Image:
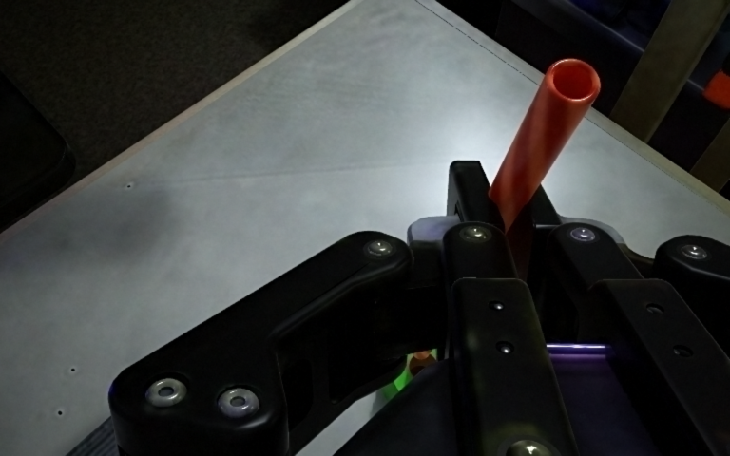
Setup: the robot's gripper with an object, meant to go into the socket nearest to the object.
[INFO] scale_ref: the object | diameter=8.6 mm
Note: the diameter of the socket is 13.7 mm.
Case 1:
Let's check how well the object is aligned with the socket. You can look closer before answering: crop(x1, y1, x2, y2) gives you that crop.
crop(360, 320, 460, 420)
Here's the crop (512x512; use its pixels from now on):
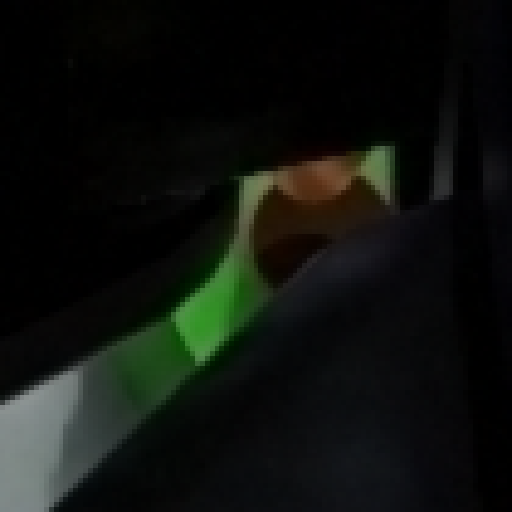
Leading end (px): (310,155)
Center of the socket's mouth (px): (325,238)
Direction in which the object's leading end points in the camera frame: [-0.03, 0.35, 0.94]
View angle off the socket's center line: 19°
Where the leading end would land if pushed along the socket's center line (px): (306,178)

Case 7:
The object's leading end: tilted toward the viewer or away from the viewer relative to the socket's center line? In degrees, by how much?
Can't tell exactly from this view: probably between 19° toward and 17° away. A closer look or another angle would help.

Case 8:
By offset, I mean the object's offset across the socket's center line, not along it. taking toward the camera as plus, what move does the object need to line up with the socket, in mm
+5.3 mm

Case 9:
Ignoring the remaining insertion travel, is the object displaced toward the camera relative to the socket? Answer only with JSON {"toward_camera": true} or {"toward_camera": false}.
{"toward_camera": false}

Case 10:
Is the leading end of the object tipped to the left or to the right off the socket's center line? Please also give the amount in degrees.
Hard to tell from this view: somewhere between 25° left and 12° right. A closer look or another angle would help.

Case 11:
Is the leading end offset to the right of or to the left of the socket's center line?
Left

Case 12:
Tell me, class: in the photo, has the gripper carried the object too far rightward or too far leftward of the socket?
It has carried it too far leftward.
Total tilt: 10°
